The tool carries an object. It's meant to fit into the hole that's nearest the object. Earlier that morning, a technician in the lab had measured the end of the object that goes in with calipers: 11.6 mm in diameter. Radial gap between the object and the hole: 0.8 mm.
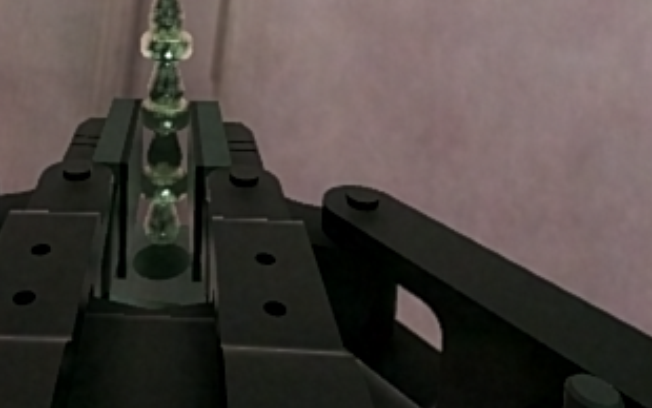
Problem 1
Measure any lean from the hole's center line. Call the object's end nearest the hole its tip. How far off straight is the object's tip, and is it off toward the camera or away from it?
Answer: 2.6°, toward the camera
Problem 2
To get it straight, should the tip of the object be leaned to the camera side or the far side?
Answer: Lean it 2.6° to the far side.
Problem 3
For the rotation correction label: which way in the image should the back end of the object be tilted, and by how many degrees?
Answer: Left, 5.4°
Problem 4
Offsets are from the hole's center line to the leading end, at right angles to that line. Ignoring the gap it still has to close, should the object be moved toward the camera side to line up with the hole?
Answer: Yes
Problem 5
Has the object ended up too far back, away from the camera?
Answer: Yes
